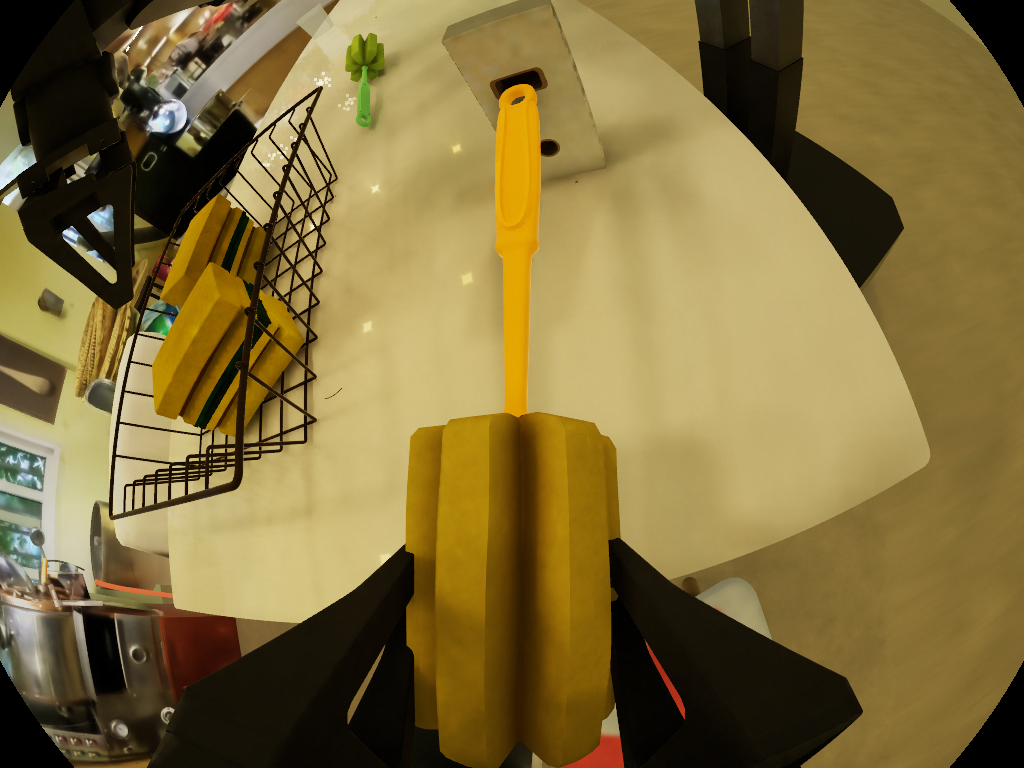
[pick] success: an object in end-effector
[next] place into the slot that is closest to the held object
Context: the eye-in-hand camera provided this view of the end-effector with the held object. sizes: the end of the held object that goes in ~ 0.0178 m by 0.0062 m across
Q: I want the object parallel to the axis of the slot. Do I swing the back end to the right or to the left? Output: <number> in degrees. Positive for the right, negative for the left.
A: 0

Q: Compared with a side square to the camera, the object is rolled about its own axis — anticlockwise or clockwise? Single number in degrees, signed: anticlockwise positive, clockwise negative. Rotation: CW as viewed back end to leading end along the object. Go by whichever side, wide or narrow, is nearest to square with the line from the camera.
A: 22

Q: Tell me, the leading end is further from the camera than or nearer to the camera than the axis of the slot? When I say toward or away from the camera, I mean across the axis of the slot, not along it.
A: Nearer

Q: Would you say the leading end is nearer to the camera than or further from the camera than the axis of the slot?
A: Nearer

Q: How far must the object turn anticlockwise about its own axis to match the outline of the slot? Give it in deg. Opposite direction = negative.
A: 0

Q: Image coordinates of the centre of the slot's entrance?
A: (518, 84)

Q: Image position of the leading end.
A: (518, 88)

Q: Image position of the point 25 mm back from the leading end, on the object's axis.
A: (517, 114)

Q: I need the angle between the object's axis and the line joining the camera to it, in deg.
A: 30

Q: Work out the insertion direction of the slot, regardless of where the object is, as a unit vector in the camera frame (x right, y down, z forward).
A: [0.02, -0.95, 0.32]

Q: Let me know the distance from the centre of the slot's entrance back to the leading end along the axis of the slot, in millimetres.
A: 8.8

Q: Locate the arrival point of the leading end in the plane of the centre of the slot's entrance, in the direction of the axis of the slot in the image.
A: (518, 81)
